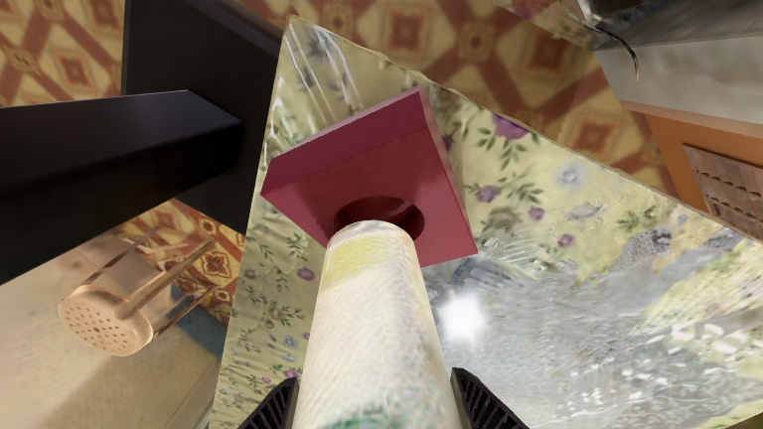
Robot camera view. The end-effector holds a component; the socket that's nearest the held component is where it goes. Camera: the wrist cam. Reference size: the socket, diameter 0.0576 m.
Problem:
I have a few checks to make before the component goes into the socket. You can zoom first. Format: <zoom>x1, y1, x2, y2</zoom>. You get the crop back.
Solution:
<zoom>210, 99, 540, 429</zoom>
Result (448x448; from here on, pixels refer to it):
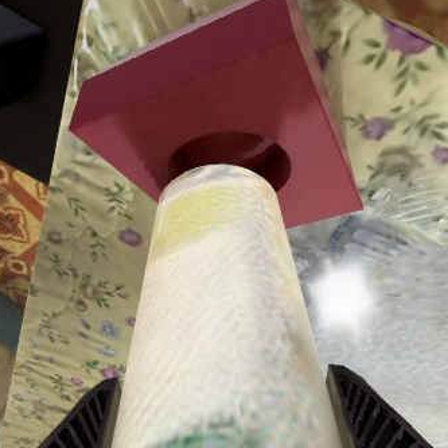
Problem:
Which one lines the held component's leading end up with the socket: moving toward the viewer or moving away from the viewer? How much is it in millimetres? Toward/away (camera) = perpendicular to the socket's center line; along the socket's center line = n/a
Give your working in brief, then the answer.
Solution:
Leading end at (218, 204), socket at (229, 174)
Gap along the axis ≈ 9.2 mm
Pushed straight in, it lands at (218, 188)
Its miss has a component of 14.2 px away from the viewer
Scale that way ≈ 1.22 px/mm
Offset = 14.2 / 1.22 = 11.6 mm
So: 11.6 mm toward
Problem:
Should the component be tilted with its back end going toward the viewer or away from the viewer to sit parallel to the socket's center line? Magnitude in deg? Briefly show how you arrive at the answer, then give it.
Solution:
If it were straight, the component would be seen about 58° from end-on
It's seen about 48° from end-on
Its back end leans 58 - 48 = 10° toward the viewer, so its leading end points away from the viewer
So: 10° away
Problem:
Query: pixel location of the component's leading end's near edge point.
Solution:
(216, 162)
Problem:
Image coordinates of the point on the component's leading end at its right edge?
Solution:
(274, 202)
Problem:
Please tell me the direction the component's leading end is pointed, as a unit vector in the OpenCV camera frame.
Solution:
[-0.05, -0.65, 0.76]
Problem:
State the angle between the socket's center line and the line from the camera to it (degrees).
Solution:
54
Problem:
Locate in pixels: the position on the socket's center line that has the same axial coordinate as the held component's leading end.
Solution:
(229, 190)
